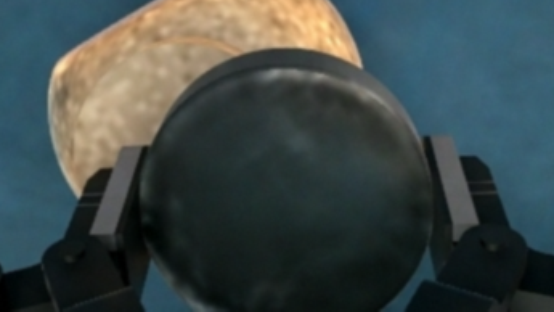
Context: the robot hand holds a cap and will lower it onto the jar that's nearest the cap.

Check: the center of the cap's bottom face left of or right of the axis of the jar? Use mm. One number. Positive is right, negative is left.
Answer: 25.0
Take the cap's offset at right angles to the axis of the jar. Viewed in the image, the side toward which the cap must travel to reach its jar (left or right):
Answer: Left
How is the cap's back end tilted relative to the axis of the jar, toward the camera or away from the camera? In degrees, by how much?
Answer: Away, 4°
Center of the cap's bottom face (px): (287, 181)
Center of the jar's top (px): (184, 154)
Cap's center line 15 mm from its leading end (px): (285, 208)
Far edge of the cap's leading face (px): (254, 302)
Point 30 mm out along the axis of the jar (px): (165, 197)
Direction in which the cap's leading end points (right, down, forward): [0.05, -0.22, 0.97]
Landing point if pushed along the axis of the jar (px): (287, 174)
